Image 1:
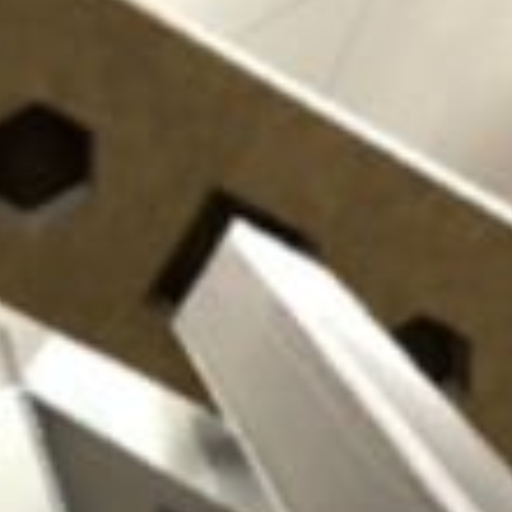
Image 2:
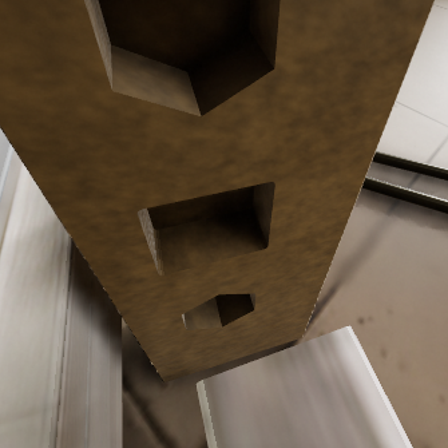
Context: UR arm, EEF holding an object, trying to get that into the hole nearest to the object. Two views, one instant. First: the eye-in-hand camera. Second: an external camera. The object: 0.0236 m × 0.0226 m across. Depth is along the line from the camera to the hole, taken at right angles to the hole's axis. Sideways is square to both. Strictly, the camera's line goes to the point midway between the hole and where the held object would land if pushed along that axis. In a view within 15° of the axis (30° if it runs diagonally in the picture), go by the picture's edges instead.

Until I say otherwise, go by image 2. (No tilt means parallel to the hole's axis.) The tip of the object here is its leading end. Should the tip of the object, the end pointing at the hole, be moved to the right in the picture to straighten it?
Yes
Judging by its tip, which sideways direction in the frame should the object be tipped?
Right
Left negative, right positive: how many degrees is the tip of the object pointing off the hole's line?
-2°
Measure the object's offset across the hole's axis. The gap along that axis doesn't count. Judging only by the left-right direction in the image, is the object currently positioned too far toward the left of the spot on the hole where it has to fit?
No
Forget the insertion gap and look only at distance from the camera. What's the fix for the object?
Move it away from the camera.
